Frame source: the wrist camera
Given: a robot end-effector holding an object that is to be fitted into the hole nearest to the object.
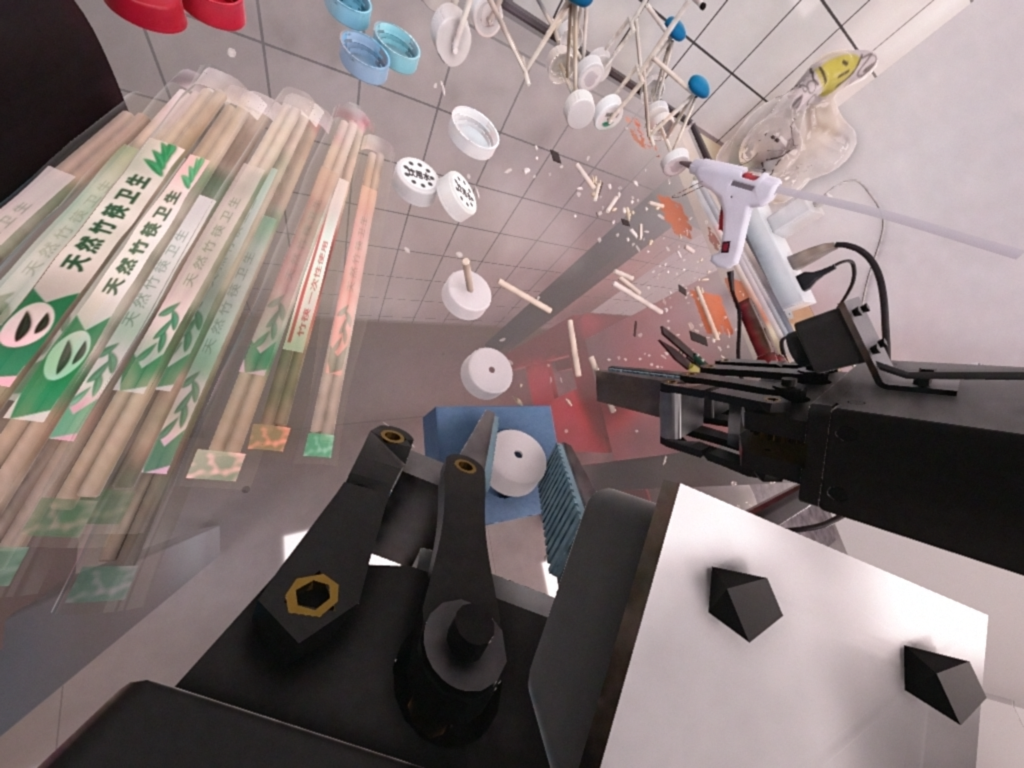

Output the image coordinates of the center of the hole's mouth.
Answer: (506, 462)

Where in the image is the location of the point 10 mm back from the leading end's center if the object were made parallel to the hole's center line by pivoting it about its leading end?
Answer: (520, 464)

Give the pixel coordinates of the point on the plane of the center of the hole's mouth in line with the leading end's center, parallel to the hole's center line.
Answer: (503, 468)

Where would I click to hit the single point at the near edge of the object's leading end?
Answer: (482, 473)

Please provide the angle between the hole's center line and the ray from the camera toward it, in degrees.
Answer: 29 degrees

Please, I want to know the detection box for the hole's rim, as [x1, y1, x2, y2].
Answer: [475, 428, 535, 498]

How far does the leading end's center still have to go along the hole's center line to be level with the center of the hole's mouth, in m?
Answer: 0.007 m

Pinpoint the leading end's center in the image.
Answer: (509, 467)

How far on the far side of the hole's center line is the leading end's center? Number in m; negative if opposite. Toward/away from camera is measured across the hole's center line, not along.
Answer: -0.002

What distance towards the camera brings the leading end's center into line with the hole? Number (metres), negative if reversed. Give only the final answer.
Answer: -0.002

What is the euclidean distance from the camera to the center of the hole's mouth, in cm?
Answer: 17.4 cm

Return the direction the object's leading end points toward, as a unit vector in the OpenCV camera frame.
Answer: [-0.36, 0.69, 0.63]

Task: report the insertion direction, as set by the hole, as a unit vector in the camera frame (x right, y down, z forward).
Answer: [-0.49, 0.31, 0.82]

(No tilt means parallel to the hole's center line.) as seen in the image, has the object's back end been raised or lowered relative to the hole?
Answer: it's been raised.

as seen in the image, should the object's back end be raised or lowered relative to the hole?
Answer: it should be lowered.
